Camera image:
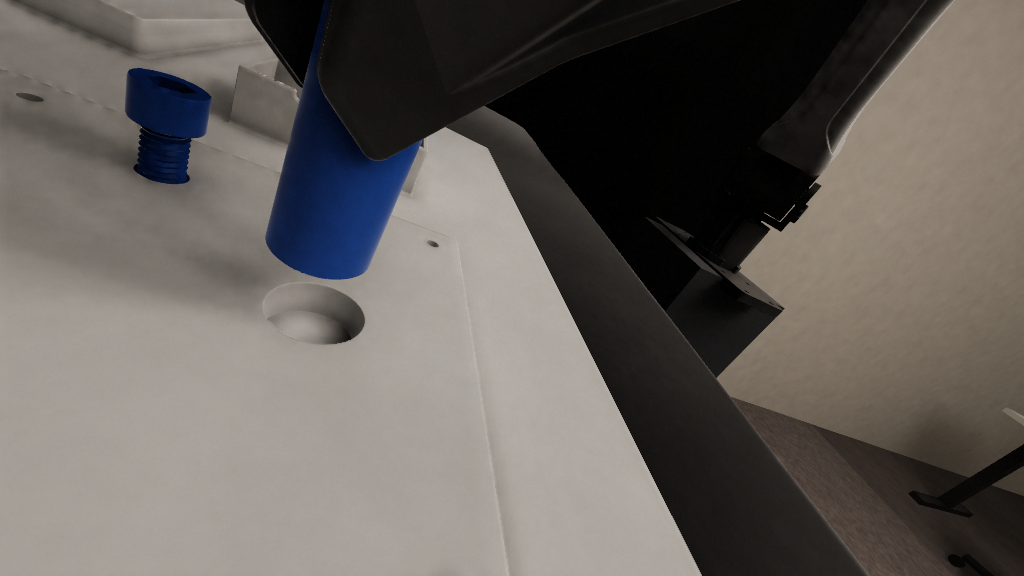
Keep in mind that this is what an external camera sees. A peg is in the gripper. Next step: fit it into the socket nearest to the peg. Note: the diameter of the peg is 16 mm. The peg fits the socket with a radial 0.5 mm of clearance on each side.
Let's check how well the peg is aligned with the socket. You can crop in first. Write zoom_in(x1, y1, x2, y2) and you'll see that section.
zoom_in(140, 90, 450, 400)
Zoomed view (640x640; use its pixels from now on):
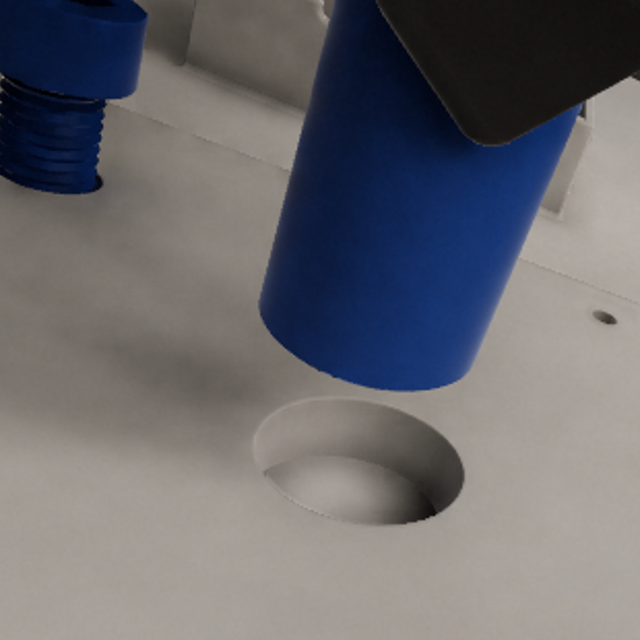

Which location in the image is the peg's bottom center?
[373, 329]

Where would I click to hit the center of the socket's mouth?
[365, 456]

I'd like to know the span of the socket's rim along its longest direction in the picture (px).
212

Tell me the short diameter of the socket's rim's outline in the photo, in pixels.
121

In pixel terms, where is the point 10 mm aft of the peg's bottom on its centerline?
[408, 224]

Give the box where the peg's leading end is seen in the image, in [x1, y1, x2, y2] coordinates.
[257, 270, 474, 395]

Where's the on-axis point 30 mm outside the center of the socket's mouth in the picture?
[469, 152]

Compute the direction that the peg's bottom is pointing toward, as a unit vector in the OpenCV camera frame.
[-0.49, 0.74, 0.46]

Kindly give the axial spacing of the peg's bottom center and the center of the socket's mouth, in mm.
14

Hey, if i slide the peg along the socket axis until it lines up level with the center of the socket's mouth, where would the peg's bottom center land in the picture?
[331, 460]

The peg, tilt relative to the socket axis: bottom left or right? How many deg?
0.8° left

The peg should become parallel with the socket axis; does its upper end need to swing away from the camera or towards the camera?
away

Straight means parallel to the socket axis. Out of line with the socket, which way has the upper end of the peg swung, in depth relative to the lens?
Toward the lens

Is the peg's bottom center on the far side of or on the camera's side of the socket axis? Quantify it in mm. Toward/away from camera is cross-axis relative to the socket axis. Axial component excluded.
2 mm to the camera's side

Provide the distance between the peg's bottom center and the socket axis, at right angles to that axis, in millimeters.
3
